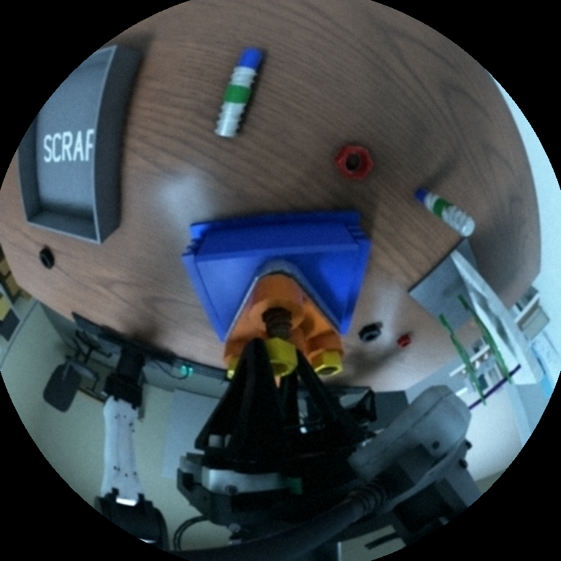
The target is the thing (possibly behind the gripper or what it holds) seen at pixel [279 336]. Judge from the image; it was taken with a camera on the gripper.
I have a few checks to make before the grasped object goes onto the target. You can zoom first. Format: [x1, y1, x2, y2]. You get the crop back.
[220, 290, 320, 390]
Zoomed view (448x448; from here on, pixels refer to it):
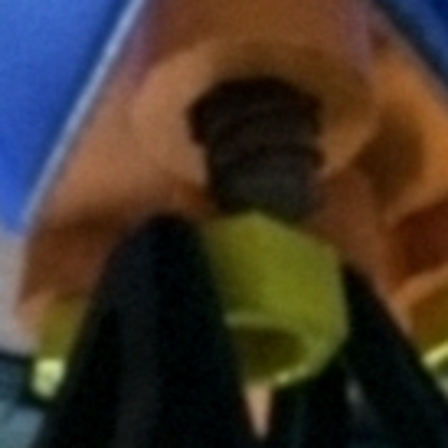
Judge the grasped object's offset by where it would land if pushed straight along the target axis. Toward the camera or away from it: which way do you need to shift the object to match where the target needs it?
Toward
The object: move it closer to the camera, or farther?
Closer
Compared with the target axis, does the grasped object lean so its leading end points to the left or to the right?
left
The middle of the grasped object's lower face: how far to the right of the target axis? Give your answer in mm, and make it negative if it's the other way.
-5.6
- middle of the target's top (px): [265, 206]
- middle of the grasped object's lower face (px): [231, 266]
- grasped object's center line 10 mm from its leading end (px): [235, 322]
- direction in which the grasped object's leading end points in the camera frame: [-0.08, -0.66, 0.74]
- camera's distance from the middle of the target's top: 14.7 cm
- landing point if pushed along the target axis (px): [231, 227]
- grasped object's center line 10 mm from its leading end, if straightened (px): [232, 322]
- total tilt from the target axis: 3°
